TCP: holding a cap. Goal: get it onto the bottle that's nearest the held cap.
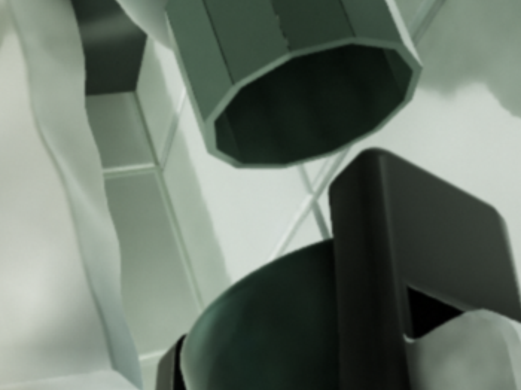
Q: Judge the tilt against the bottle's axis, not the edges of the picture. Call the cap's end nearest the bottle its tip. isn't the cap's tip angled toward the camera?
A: no
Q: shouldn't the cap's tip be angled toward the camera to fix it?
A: yes
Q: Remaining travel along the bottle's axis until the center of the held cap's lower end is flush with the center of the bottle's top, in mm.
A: 28.6 mm
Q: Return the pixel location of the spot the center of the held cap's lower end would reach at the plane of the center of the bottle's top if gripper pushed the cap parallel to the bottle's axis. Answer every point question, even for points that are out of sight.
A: (248, 118)
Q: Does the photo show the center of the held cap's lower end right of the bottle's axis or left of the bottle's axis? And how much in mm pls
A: 9.1 mm left
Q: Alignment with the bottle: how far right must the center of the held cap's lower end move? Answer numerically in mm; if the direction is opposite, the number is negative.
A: 9.1
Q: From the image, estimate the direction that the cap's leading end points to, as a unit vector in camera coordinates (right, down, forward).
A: [-0.33, -0.86, 0.40]
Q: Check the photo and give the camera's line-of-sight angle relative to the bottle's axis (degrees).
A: 62
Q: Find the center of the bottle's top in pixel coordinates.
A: (313, 111)
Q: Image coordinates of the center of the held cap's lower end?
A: (315, 305)
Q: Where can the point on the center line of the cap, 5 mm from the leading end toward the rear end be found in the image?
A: (327, 339)
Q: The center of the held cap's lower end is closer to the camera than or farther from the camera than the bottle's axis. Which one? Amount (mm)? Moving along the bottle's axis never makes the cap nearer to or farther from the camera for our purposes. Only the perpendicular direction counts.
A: 4.6 mm closer
